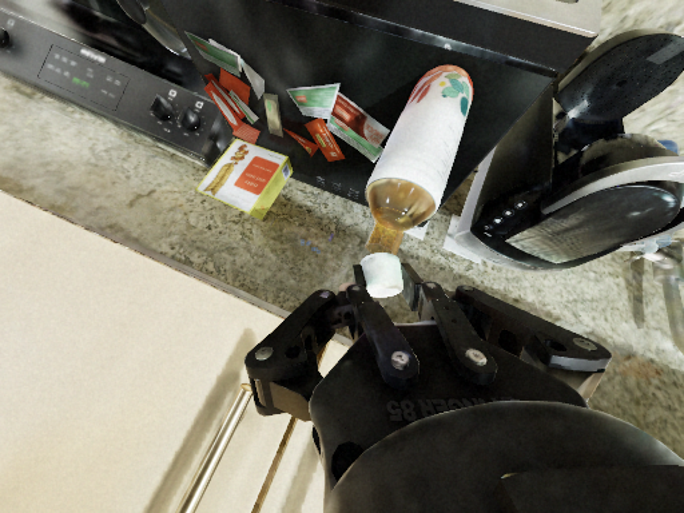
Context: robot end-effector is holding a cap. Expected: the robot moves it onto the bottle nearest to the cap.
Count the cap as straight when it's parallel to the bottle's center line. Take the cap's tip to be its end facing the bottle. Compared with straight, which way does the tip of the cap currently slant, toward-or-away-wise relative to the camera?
Away from the camera

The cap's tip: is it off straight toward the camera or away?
Away, by 12°.

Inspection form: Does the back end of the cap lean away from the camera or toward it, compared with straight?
The back end leans 12° toward the camera.

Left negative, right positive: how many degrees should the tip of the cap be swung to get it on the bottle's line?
22°

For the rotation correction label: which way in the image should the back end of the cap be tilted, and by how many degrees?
Left, 22°

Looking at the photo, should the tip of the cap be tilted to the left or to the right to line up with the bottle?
To the right.

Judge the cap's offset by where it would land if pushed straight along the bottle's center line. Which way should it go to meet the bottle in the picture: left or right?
Left
